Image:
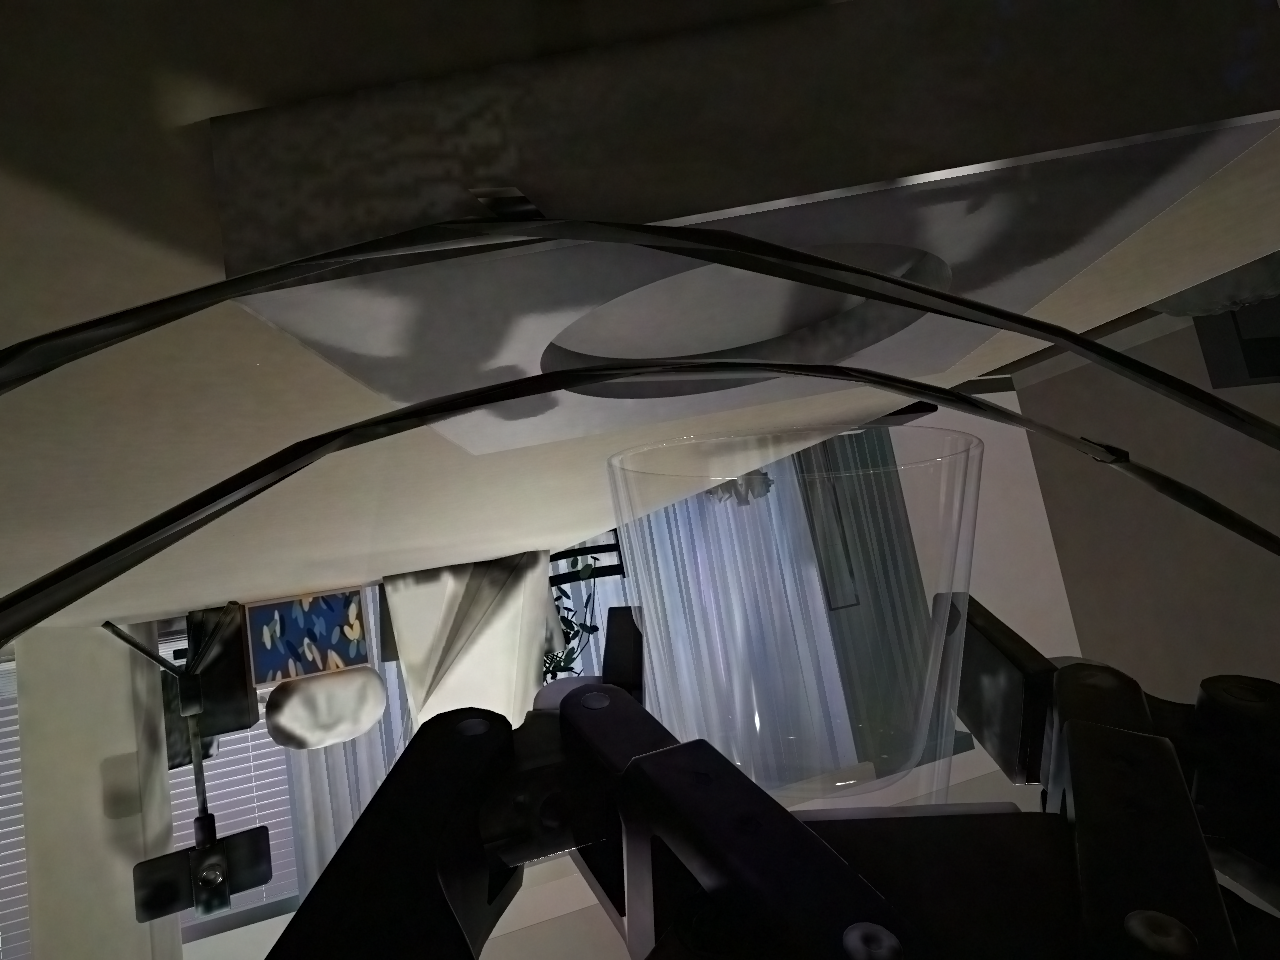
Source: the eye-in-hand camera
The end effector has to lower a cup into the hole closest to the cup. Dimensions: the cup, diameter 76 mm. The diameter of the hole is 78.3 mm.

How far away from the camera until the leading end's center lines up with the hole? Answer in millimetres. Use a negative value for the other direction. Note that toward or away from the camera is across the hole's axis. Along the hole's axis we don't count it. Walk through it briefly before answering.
Leading end at [785, 456], hole at [739, 339]
Gap along the axis ≈ 22.5 mm
Pushed straight in, it lands at [764, 355]
Its miss has a component of 20.8 px away from the camera
Scale that way ≈ 1.36 px/mm
Offset = 20.8 / 1.36 = 15.3 mm
Answer: -15.3

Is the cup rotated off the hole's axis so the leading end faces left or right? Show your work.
Leading end at [785, 456]
50 mm back along its center line: [796, 700]
If it were straight, that would be at [834, 697]
The difference has a component of 37.4 px left
At about 5.02 px/mm, that's 37.4 / 5.02 = 7.5 mm
Its back end leans asin(7.5 / 50) = 9° that way, so its leading end points right
Answer: right
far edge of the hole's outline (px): [751, 384]
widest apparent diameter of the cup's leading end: 377 px
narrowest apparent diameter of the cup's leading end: 50 px
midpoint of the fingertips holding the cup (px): [779, 629]
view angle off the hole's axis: 73°
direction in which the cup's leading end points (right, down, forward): [-0.03, -0.99, 0.11]
